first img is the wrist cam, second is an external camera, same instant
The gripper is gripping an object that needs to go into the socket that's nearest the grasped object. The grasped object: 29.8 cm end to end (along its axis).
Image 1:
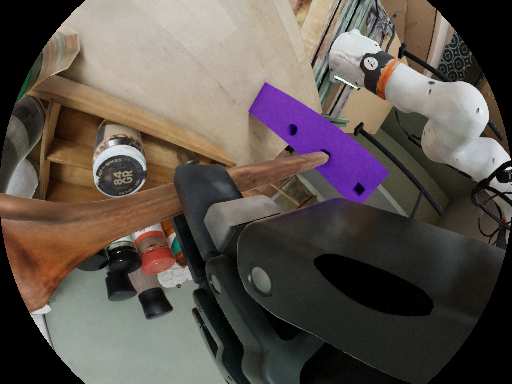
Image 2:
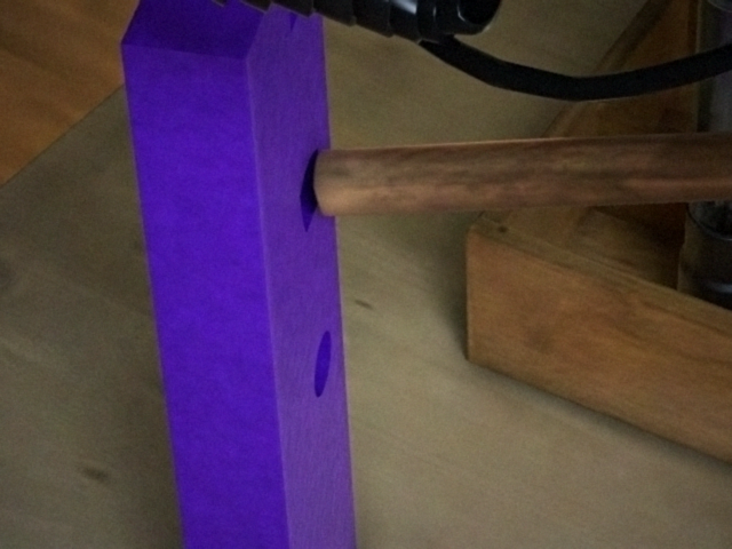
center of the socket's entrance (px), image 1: (323, 156)
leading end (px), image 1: (323, 157)
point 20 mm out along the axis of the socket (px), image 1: (317, 154)
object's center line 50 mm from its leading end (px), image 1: (307, 161)
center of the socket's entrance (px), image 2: (310, 190)
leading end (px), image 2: (319, 183)
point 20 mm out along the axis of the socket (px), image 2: (394, 201)
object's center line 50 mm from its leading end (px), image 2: (533, 177)
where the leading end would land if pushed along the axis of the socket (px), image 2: (311, 182)
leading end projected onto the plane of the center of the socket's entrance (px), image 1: (323, 157)
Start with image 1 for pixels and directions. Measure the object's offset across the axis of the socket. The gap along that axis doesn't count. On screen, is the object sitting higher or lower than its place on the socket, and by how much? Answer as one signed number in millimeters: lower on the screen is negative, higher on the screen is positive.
-1.6 mm
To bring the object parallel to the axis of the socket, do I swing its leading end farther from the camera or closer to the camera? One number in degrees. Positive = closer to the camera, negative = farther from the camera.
4
